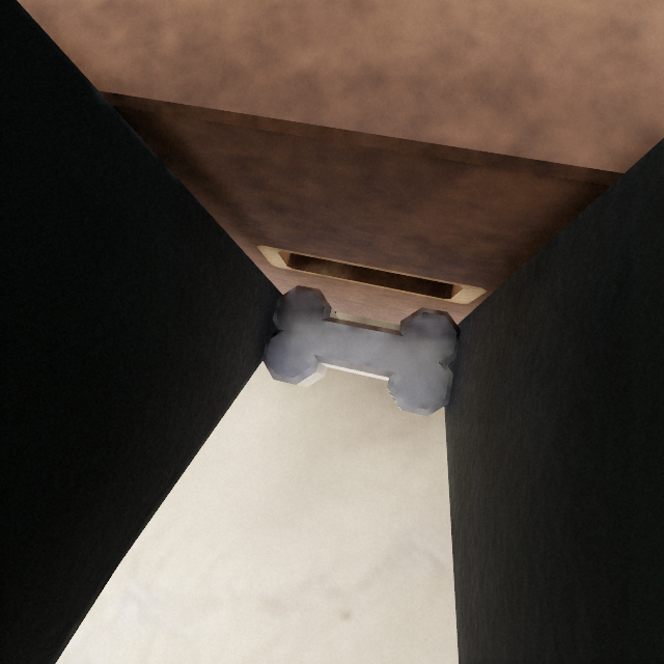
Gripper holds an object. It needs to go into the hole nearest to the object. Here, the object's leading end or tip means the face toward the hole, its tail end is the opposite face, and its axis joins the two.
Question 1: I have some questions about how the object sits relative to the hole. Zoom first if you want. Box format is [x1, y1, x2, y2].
[180, 160, 570, 550]
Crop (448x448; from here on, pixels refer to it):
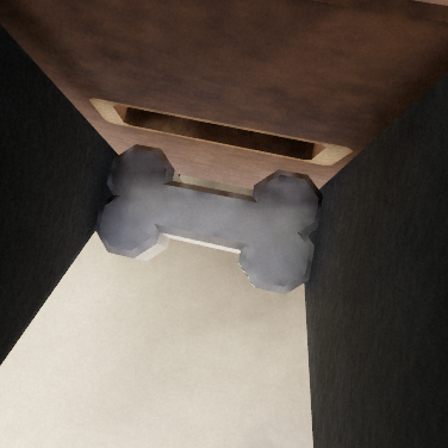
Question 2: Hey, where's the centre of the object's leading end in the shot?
[219, 166]
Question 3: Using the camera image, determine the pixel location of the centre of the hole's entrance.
[215, 133]
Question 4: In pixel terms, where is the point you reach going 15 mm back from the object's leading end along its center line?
[198, 259]
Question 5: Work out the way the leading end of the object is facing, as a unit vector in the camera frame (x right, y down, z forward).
[0.23, -0.96, 0.16]
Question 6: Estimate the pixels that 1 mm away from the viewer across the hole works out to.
1.6
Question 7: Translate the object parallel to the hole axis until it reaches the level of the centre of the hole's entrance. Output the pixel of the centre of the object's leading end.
[226, 134]
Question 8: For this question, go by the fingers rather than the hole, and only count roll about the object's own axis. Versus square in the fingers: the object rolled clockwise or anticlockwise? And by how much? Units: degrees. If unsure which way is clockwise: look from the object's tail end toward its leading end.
anticlockwise, 2 degrees
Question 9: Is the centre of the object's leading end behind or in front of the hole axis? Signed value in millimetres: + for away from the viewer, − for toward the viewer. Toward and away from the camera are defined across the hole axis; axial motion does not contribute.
-0.8
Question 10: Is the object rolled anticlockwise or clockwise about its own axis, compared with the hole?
anticlockwise
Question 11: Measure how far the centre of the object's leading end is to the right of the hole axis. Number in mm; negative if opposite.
1.7
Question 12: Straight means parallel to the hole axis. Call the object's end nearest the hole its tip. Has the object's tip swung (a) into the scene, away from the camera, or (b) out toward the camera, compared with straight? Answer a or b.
a
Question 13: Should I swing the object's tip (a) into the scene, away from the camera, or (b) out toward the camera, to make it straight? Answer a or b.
b
